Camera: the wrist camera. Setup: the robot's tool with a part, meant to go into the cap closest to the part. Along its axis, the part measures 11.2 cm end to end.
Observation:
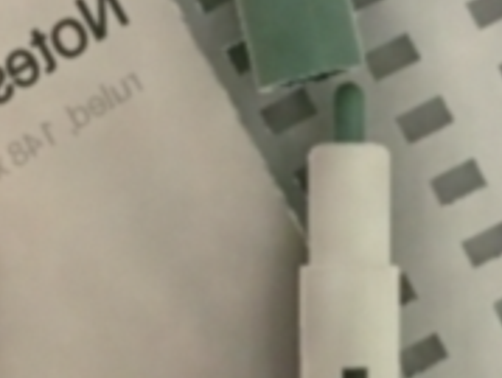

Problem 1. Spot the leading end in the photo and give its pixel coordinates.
(349, 82)
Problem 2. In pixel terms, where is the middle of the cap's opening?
(312, 78)
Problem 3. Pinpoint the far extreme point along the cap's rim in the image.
(313, 81)
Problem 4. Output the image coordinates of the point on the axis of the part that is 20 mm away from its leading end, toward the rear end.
(349, 241)
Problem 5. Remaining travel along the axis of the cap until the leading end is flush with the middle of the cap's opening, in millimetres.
1.6 mm
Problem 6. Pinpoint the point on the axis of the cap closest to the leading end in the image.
(315, 91)
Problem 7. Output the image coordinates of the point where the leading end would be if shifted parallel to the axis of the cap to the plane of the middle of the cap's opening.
(346, 70)
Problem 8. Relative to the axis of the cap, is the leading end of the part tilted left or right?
Right
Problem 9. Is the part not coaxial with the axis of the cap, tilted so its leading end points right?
Yes
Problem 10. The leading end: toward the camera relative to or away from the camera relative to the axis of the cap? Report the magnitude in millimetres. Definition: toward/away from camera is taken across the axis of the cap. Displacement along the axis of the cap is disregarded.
Unclear from this view: somewhere between 5.0 mm toward and 14.0 mm away. A closer look or another angle would help.
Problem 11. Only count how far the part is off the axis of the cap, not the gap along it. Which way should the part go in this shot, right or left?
It should go left.
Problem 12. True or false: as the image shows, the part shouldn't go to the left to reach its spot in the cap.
False
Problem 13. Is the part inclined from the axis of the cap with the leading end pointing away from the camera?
Yes
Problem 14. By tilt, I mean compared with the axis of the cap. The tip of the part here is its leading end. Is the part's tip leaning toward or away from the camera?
It's leaning away from the camera.
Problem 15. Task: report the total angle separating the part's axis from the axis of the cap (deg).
14
